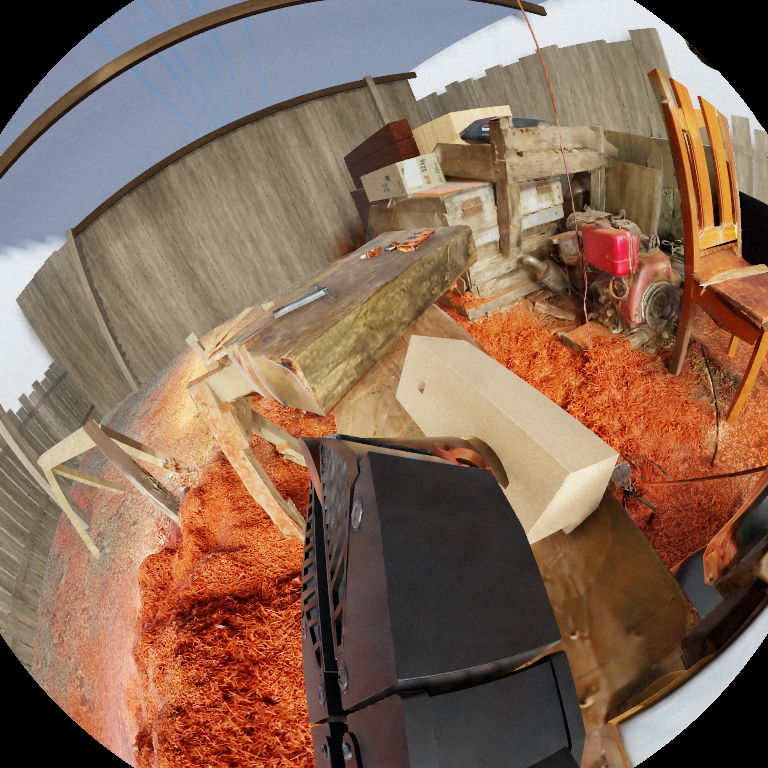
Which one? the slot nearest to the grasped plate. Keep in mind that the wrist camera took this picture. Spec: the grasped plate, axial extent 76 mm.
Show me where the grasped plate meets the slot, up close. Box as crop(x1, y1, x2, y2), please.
crop(210, 270, 630, 690)
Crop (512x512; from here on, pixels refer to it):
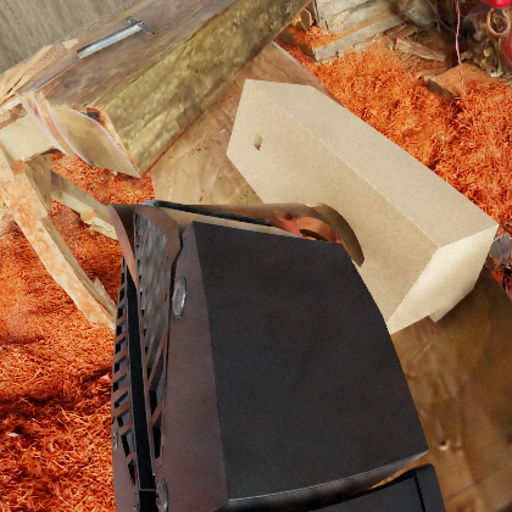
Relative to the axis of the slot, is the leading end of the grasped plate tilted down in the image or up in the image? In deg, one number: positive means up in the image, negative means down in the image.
-1.9
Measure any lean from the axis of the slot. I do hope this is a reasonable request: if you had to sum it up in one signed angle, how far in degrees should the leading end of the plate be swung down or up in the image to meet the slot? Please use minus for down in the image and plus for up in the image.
+1.9°
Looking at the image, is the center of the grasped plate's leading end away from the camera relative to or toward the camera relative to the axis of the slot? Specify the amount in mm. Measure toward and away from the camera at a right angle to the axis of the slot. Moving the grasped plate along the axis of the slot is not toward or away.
5.2 mm toward
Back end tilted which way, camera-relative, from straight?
Toward the camera.
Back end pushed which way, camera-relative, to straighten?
Away from the camera.
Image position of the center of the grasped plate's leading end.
(324, 227)
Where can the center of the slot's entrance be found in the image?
(336, 225)
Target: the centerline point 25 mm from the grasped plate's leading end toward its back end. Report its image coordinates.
(274, 232)
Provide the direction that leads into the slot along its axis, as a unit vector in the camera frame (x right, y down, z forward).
[0.91, 0.01, 0.42]
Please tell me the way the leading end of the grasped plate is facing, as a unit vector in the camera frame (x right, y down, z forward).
[0.84, 0.09, 0.54]
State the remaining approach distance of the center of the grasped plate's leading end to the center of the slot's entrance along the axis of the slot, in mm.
10.8 mm
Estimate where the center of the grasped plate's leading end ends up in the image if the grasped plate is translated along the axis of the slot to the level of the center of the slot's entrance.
(345, 223)
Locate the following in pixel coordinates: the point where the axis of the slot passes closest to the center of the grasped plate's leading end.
(315, 229)
